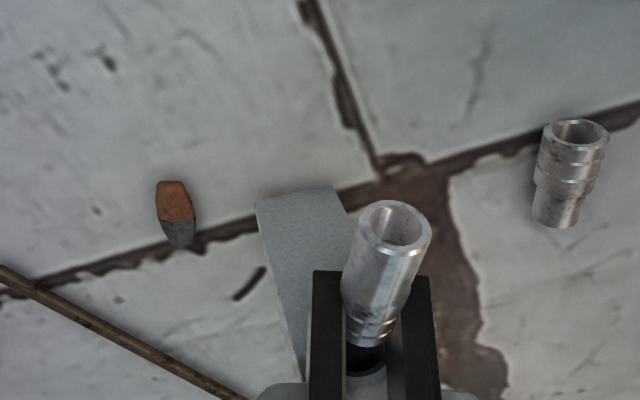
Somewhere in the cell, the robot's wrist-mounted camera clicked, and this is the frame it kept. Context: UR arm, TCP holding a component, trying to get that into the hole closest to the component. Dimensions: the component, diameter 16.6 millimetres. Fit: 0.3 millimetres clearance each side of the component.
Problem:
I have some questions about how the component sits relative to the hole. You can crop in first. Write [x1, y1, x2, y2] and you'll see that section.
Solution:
[140, 70, 460, 390]
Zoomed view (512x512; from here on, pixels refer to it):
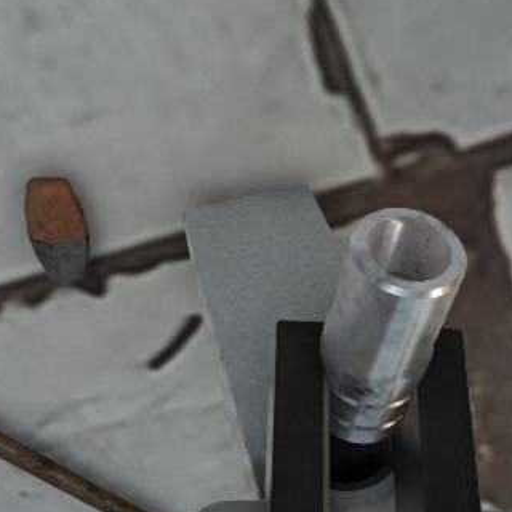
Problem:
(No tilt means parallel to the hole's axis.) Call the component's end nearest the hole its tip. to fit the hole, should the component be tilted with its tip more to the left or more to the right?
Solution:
right
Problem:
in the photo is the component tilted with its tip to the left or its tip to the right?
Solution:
left
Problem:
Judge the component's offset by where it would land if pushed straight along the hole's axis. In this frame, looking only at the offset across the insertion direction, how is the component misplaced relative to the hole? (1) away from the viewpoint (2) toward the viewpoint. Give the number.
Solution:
2
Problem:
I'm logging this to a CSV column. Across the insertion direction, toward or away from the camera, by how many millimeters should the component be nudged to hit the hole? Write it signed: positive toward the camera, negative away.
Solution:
-1
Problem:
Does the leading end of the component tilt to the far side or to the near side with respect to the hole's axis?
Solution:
far side
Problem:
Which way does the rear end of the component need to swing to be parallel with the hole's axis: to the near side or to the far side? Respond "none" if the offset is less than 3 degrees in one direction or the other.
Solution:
far side
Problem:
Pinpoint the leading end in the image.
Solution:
(356, 399)
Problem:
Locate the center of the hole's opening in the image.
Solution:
(345, 439)
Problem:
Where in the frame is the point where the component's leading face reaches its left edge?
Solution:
(307, 395)
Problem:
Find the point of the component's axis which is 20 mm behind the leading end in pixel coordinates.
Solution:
(380, 330)
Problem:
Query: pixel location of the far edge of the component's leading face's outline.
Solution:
(356, 356)
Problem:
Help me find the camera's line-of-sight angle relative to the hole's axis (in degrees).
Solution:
34 degrees
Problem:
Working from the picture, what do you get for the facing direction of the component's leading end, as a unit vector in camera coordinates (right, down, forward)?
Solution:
[-0.11, 0.68, 0.72]
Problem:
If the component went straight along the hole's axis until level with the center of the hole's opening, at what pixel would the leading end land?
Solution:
(357, 445)
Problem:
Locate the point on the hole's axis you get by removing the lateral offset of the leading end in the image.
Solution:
(343, 392)
